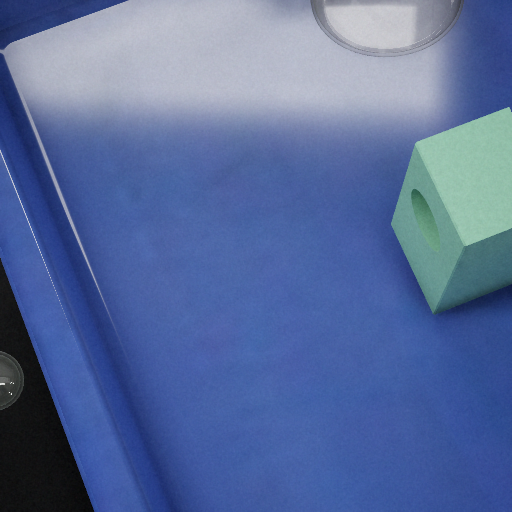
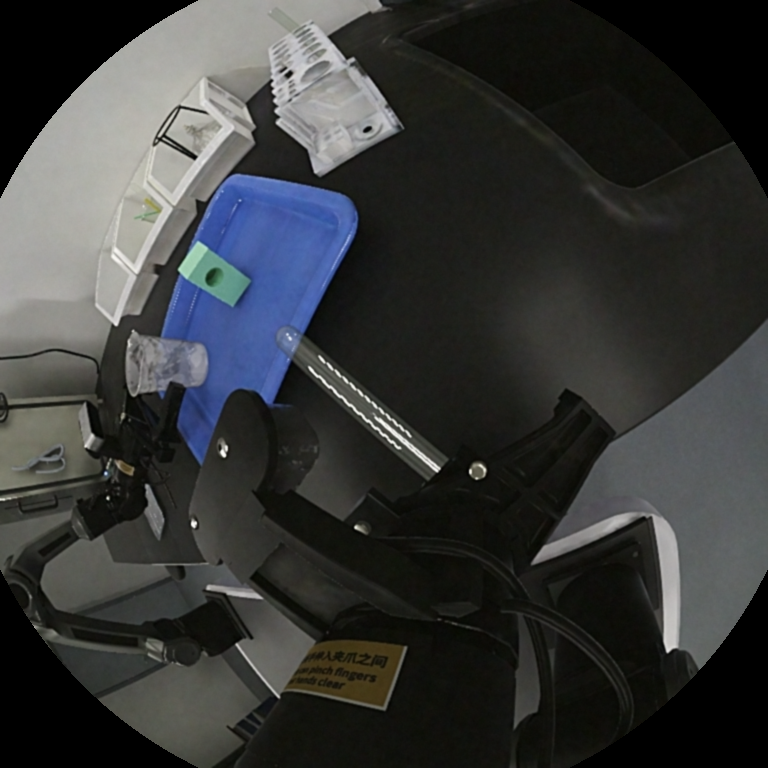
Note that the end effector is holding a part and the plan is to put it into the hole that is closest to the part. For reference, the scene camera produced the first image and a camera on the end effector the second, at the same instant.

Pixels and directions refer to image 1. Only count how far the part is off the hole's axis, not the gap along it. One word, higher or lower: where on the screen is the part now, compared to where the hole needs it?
higher
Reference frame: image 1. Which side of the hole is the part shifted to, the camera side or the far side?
The camera side, 12.2 mm.
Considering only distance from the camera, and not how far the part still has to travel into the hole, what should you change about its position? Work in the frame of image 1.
Move it farther from the camera
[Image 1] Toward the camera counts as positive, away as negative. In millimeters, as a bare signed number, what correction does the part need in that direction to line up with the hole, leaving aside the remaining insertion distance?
-12.2
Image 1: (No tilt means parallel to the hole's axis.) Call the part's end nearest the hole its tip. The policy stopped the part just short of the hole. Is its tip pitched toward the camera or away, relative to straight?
Its tip is pitched toward the camera.
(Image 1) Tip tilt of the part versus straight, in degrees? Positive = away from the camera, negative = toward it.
-10.5°
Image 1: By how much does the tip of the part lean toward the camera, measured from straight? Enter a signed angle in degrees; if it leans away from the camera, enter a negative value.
10.5°
